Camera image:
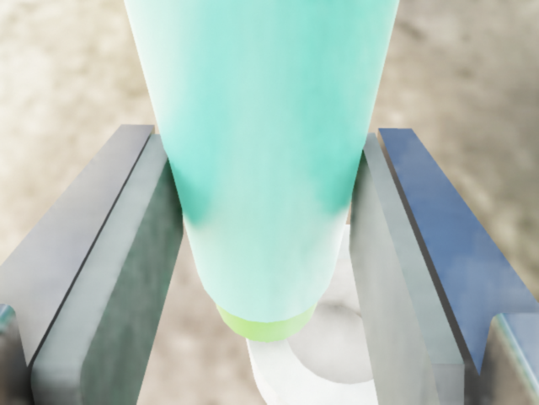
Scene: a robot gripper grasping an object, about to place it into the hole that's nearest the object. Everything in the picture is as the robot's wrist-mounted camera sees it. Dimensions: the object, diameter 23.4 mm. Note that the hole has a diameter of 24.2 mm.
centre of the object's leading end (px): (266, 292)
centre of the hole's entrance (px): (346, 319)
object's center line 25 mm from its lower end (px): (265, 238)
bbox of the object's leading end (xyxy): [214, 245, 317, 343]
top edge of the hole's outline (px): (343, 258)
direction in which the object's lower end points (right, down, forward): [0.00, 0.47, 0.88]
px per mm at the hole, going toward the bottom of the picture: 5.2
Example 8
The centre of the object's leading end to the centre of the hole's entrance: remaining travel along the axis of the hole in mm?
Unclear when looking along the axis: about 0 to 11 mm. A side view would help.
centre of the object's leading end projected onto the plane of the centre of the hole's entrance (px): (266, 294)
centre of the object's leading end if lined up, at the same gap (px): (346, 317)
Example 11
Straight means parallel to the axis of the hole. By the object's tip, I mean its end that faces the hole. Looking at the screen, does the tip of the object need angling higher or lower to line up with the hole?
Higher
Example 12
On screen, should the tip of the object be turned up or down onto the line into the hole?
up
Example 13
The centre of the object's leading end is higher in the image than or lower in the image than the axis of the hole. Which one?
higher
